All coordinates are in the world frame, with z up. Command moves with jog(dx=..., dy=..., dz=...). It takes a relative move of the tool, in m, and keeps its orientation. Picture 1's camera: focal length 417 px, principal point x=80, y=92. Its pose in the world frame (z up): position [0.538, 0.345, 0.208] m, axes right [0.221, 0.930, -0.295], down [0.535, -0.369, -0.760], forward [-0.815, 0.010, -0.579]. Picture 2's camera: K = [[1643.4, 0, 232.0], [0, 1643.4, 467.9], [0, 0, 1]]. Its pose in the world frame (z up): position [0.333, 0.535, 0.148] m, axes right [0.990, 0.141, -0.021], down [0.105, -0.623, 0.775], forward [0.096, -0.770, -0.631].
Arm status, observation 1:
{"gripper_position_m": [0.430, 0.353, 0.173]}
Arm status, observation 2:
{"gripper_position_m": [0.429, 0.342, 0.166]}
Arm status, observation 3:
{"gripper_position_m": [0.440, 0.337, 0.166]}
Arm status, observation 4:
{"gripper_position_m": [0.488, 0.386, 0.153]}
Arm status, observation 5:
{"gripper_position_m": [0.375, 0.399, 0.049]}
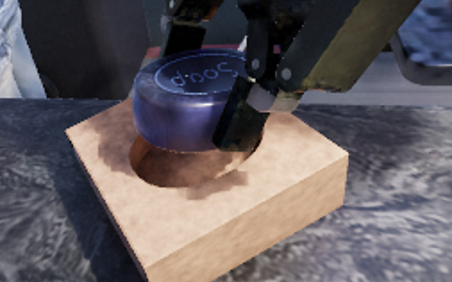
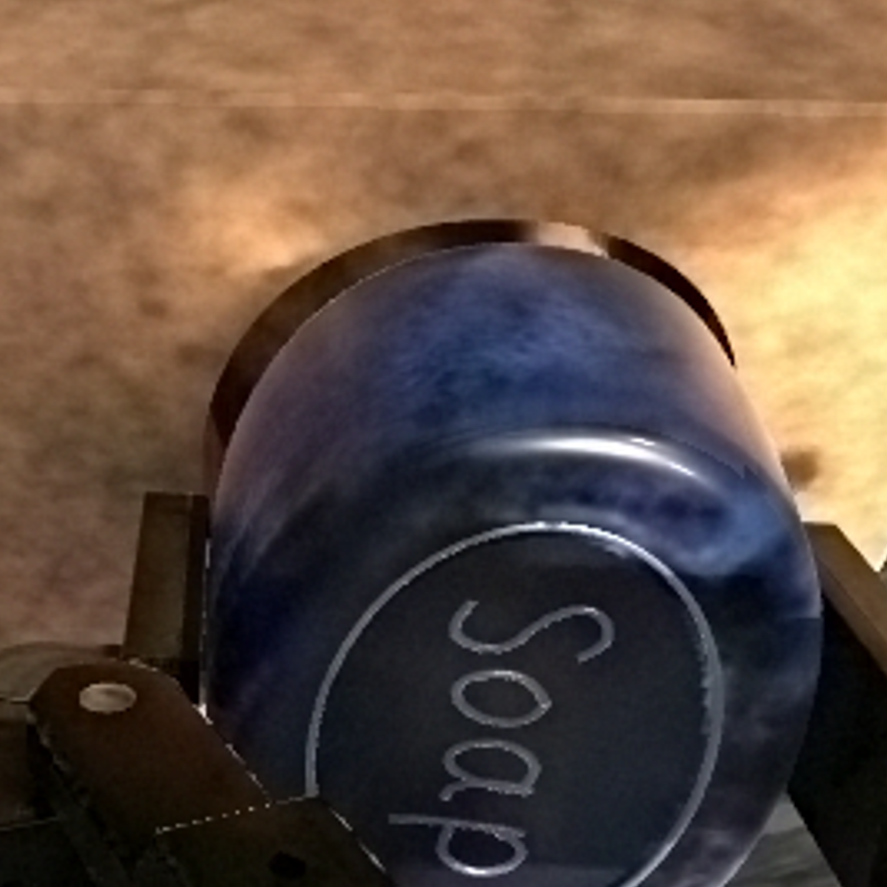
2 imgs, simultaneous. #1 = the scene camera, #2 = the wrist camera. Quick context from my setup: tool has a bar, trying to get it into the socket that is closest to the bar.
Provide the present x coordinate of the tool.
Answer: 0.375 m
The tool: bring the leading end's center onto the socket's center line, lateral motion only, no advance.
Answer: jog(dx=0.001, dy=-0.005, dz=0.000)
